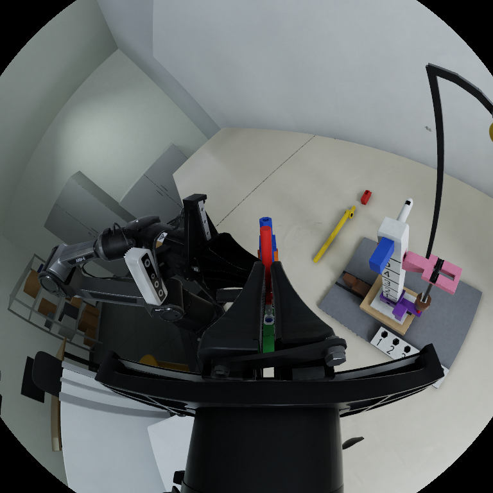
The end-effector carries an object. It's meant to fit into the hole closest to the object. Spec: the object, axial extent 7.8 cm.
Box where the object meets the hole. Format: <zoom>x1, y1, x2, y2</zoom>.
<zoom>210, 260, 310, 360</zoom>
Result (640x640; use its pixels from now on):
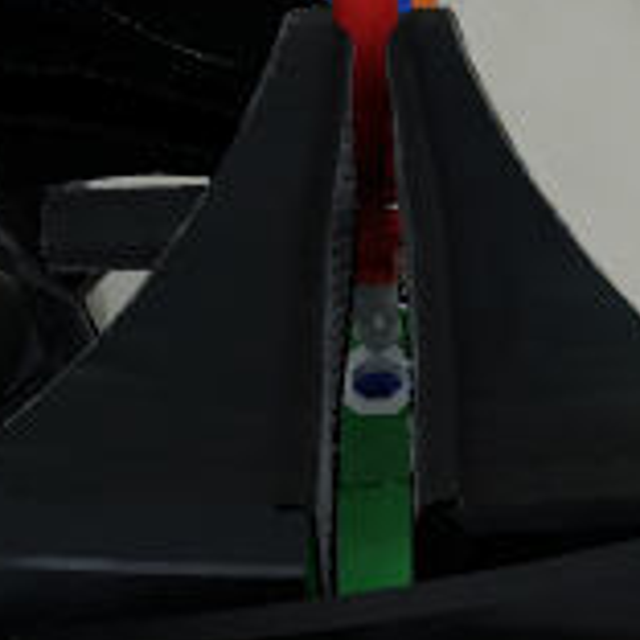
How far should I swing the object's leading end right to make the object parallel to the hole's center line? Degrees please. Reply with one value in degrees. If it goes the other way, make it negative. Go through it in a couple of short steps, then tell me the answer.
Leading end at x=377, y=345
50 mm back along its center line: x=366, y=42
If it were straight, that would be at x=359, y=45
The difference has a component of 7.5 px right
At about 10.04 px/mm, that's 7.5 / 10.04 = 0.7 mm
Its back end leans asin(0.7 / 50) = 1° that way, so its leading end points left
Answer: 1
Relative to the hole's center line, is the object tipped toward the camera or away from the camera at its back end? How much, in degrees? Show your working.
Leading end at x=377, y=345
50 mm back along its center line: x=366, y=42
If it were straight, that would be at x=359, y=45
The difference has a component of 2.5 px away from the camera
At about 6.53 px/mm, that's 2.5 / 6.53 = 0.4 mm
Its back end leans asin(0.4 / 50) = 0° that way
Answer: 0°
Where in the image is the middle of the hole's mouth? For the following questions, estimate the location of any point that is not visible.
x=377, y=379
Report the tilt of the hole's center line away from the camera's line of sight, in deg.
35°
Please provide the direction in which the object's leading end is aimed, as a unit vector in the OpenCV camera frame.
[0.09, 0.82, 0.56]
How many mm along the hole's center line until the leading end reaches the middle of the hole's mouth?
5.2 mm
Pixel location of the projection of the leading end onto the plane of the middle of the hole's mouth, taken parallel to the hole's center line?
x=378, y=369
